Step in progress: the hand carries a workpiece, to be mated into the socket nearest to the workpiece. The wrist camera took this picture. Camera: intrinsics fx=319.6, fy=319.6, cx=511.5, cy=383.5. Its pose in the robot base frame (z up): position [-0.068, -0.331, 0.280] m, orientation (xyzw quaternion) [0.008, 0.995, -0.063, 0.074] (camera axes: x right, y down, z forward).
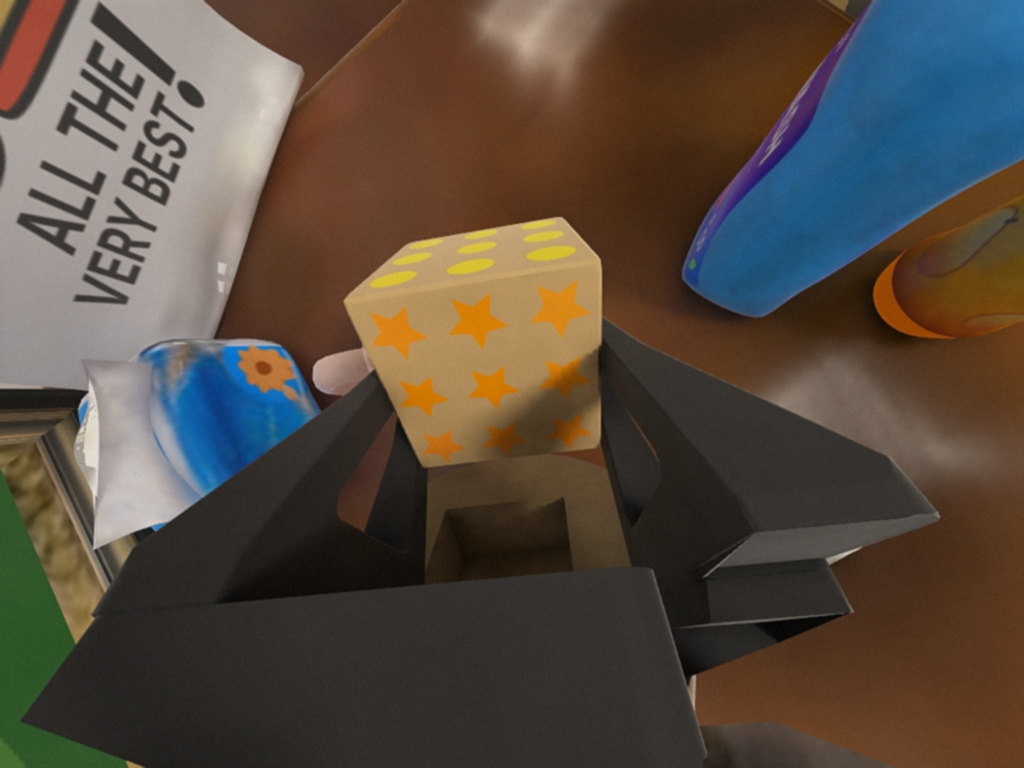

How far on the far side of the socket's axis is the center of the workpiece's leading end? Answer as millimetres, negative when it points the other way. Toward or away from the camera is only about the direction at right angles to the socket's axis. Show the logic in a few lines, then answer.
Leading end at (509,403), socket at (497,556)
Gap along the axis ≈ 54.3 mm
Pushed straight in, it lands at (533,514)
Its miss has a component of 29.3 px away from the camera
Scale that way ≈ 1.96 px/mm
Offset = 29.3 / 1.96 = 14.9 mm
Final answer: 14.9

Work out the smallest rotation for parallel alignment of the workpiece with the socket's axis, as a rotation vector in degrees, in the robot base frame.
[13, 3, 2]

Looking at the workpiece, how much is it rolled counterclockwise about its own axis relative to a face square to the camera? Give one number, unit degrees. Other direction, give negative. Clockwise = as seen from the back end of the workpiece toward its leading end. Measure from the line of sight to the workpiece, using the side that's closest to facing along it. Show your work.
Across its leading end, its midline runs from (437,412) to (583,393)
Square to the camera, that would run from (436,418) to (581,388)
So it's rolled about 7° clockwise
Final answer: -7

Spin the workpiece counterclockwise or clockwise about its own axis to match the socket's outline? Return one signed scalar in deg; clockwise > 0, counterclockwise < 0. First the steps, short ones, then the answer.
Across its leading end, its midline runs from (437,412) to (583,393)
Matched to the socket, that would run from (437,410) to (583,395)
So it's rolled about 2° counterclockwise
Final answer: 2

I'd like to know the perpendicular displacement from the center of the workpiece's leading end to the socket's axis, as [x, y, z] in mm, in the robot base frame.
[12.8, 11.4, 16.4]

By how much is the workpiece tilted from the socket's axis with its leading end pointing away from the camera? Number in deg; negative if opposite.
13

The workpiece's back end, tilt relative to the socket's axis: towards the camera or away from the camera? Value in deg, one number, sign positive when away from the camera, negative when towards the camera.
-13

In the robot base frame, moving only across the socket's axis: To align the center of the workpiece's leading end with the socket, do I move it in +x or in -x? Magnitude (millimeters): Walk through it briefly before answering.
Move right ≈ -18.4 mm, along [-0.94, -0.25, -0.21]
Move away from the camera ≈ -14.9 mm, along [0.31, -0.45, -0.84]
x: -18.4 × -0.94 + -14.9 × 0.31 = 12.7 mm
Final answer: +x, 12.7 mm

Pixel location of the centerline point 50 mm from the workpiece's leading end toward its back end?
(480,264)

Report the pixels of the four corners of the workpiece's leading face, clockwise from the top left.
(448,372), (571,355), (601,449), (421,470)

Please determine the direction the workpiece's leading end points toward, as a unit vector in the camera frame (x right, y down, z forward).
[0.15, 0.80, 0.57]

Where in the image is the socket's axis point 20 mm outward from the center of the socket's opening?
(485,517)

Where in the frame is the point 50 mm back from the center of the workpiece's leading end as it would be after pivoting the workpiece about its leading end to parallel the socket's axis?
(477,260)
